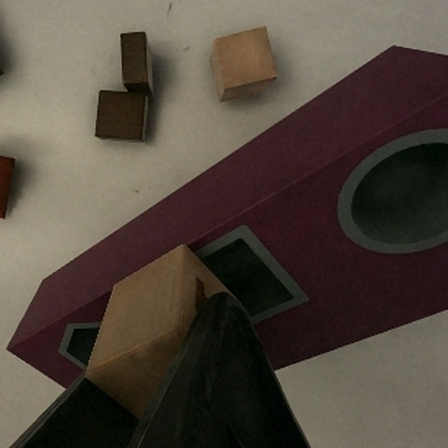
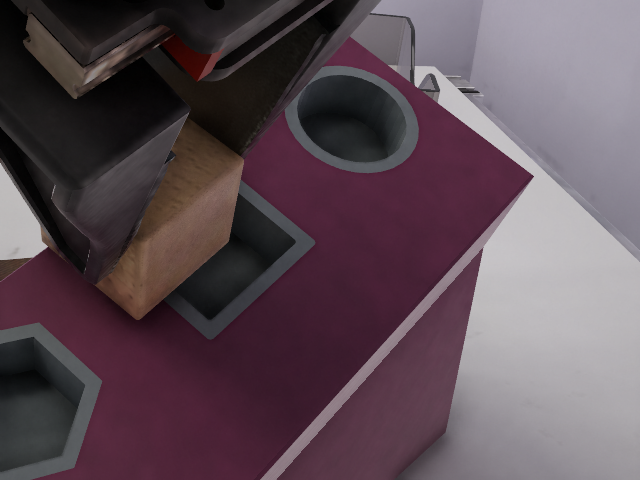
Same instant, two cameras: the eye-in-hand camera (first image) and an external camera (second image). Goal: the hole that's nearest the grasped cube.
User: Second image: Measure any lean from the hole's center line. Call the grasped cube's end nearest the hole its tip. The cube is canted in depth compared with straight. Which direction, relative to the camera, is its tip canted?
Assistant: Toward the camera
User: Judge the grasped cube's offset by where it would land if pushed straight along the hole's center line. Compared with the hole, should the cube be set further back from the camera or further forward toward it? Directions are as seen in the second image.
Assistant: Further back
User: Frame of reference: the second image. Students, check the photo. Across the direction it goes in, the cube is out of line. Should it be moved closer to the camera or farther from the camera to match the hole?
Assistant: Farther
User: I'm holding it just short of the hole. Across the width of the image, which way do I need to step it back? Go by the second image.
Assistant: To the right.
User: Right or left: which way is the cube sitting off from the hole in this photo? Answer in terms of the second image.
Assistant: left
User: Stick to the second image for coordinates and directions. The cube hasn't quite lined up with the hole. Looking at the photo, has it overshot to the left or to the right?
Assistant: It has overshot to the left.
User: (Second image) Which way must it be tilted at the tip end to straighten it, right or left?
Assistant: left
